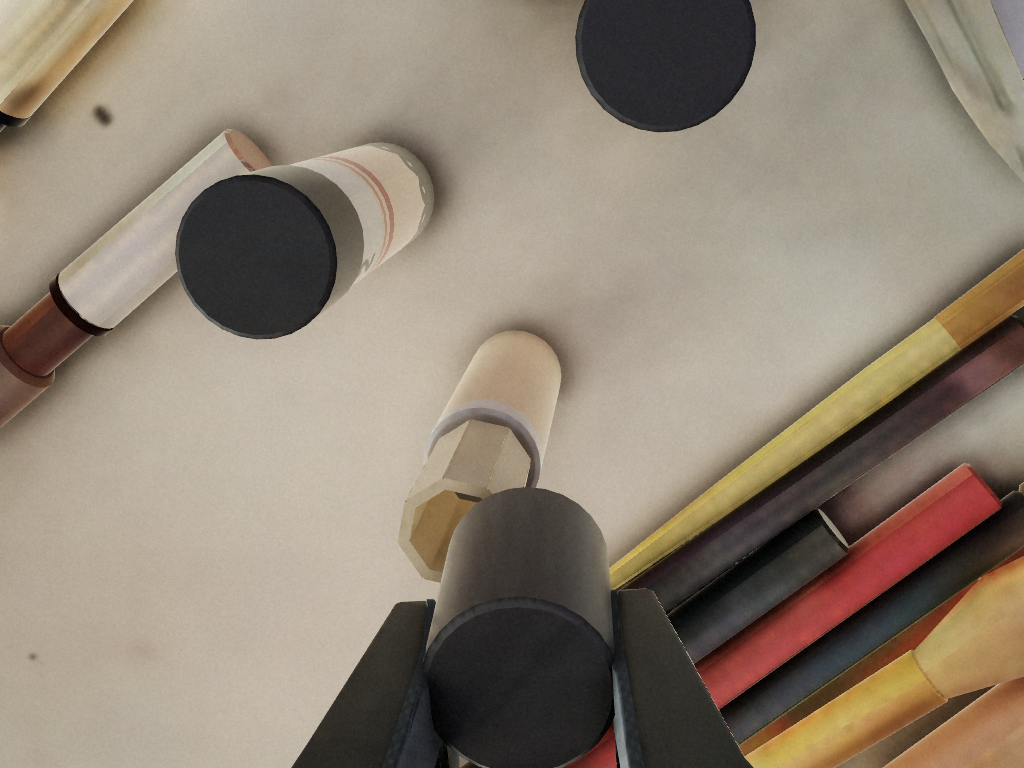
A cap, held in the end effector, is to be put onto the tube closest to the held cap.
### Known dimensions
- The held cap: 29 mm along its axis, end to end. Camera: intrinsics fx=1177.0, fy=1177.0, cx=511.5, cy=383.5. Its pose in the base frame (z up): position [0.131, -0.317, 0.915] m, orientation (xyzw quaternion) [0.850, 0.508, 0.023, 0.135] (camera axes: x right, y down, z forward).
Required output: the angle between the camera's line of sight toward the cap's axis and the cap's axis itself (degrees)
25 deg
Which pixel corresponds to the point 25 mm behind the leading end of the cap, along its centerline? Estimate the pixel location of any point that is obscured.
[520, 669]
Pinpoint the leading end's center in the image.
[528, 560]
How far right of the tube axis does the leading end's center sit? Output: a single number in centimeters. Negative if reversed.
0.92
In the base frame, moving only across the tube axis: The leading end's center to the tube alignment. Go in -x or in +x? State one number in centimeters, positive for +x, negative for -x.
-0.53
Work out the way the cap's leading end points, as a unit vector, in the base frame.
[-0.05, -0.04, -1.00]
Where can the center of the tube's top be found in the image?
[454, 534]
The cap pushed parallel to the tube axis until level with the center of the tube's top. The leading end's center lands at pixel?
[531, 544]
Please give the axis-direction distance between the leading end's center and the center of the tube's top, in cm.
0.48 cm
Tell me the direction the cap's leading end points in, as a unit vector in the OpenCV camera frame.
[0.04, -0.28, 0.96]
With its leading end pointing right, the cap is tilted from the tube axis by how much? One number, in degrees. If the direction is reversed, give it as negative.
-4
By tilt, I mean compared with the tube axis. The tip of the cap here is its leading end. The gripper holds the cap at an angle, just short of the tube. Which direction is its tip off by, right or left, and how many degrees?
Left, 4 degrees
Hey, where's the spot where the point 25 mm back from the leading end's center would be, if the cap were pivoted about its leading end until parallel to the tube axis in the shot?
[505, 663]
